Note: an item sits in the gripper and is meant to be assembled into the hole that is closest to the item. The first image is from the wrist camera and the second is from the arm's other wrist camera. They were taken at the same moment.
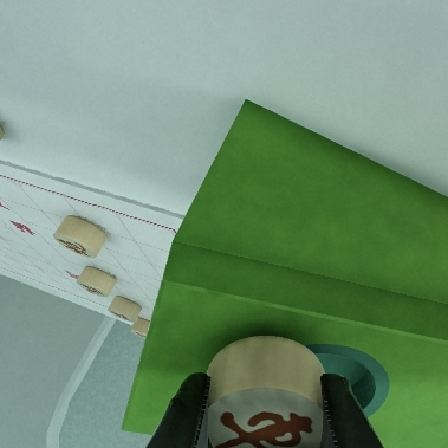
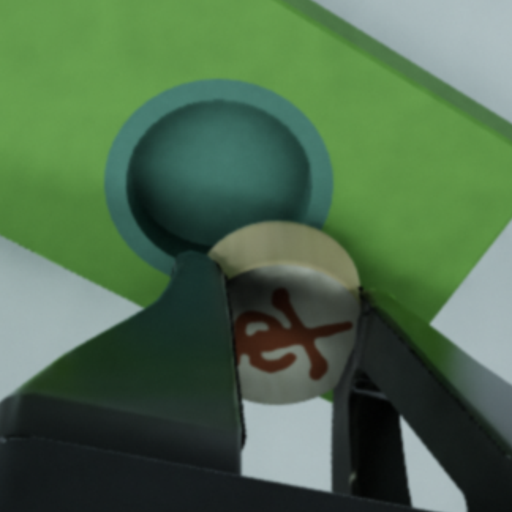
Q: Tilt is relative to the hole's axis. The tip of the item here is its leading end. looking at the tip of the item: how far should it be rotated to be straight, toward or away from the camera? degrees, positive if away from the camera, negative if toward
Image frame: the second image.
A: +5°
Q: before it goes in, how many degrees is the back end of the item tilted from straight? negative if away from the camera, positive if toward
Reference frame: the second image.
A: -5°
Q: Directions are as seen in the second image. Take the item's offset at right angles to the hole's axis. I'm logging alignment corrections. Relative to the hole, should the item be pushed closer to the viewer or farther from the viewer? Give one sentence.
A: It should be pushed closer to the viewer.
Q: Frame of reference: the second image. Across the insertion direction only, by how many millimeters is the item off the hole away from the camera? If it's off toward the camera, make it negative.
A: +14.9 mm
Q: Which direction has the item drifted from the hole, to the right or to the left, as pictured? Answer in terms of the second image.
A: It has drifted to the right.
